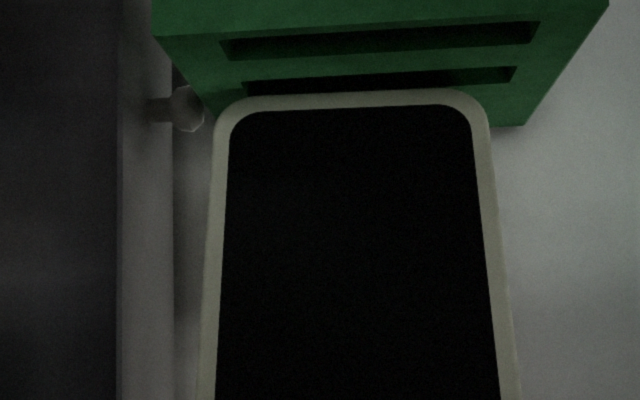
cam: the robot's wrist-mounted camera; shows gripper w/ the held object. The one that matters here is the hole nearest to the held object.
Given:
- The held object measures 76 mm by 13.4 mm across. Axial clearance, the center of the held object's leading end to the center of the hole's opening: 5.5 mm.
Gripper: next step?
Tilt the held object's back end 16° away from the viewer, pivoting on its leading end. Move the held object 8.5 mm to the right and 1.4 mm toward the viewer. Then push it straight in.
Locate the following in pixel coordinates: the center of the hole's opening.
(377, 82)
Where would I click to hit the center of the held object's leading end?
(348, 103)
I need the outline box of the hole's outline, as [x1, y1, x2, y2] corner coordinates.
[239, 65, 518, 97]
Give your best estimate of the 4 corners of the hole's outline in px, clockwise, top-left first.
(239, 81), (518, 65), (509, 83), (248, 97)
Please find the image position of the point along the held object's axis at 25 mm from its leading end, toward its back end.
(350, 179)
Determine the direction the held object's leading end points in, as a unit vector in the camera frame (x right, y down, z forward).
[0.00, -0.90, 0.45]
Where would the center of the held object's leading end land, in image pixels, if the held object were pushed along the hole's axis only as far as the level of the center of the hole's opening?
(348, 85)
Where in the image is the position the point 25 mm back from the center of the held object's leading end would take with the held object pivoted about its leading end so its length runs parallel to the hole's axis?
(352, 188)
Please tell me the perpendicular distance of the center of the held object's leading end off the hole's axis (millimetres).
8.6 mm
